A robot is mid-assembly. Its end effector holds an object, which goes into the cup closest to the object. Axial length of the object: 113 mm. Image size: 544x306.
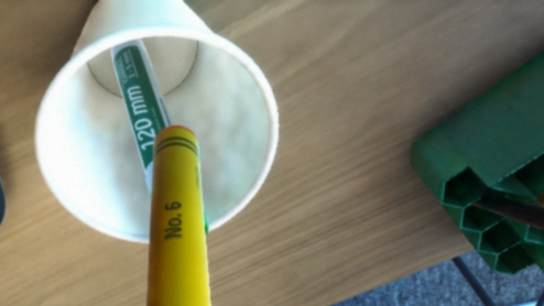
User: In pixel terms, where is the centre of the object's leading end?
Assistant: (175, 144)
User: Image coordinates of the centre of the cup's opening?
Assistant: (159, 149)
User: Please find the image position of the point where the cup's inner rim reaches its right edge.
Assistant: (271, 127)
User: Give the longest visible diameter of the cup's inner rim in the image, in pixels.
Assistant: 225
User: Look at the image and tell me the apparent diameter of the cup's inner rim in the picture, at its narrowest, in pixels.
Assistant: 198
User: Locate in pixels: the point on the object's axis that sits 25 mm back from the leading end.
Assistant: (176, 183)
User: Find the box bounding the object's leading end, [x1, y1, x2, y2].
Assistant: [153, 124, 197, 162]
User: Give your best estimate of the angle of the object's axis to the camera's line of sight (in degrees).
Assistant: 30.0
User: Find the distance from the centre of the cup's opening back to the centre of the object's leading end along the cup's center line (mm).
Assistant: 3
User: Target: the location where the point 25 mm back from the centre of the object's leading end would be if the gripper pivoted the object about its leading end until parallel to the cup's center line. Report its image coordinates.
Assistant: (183, 182)
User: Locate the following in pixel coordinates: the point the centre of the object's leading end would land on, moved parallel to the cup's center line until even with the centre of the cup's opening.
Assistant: (174, 140)
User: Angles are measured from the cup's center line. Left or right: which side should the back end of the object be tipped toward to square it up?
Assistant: Right
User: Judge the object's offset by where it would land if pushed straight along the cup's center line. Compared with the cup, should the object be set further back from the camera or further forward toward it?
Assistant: Further back
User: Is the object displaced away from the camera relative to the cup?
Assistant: No
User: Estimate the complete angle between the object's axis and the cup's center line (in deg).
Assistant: 5.4
